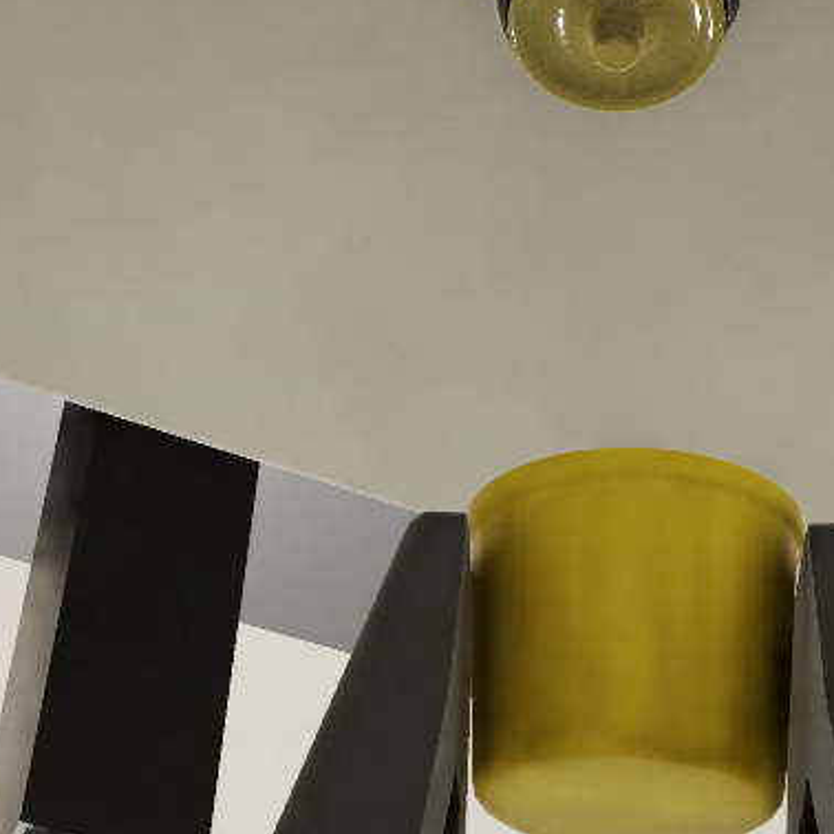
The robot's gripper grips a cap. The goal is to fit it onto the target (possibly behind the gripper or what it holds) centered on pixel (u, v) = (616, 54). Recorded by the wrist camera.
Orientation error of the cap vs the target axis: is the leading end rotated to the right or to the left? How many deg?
Right, 1°
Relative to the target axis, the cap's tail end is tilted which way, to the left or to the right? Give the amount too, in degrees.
Left, 1°
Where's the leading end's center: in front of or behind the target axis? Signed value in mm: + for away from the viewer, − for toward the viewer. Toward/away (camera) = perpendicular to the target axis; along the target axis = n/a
8
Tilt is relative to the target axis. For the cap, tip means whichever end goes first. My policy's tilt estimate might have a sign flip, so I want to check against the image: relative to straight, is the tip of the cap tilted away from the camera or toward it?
The tip is tilted toward the camera.
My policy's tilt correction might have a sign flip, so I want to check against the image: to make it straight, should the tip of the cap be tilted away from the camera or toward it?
The tip should be tilted away from the camera.
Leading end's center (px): [635, 526]
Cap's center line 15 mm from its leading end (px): [629, 744]
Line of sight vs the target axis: 39°
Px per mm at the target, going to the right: 14.1
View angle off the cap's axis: 64°
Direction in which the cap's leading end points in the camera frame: [0.04, -0.91, 0.41]
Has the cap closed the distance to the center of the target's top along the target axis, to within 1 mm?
No
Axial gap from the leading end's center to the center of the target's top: 37 mm
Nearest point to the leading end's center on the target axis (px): [612, 440]
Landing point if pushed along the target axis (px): [635, 143]
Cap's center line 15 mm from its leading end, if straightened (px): [634, 716]
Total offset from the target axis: 8 mm
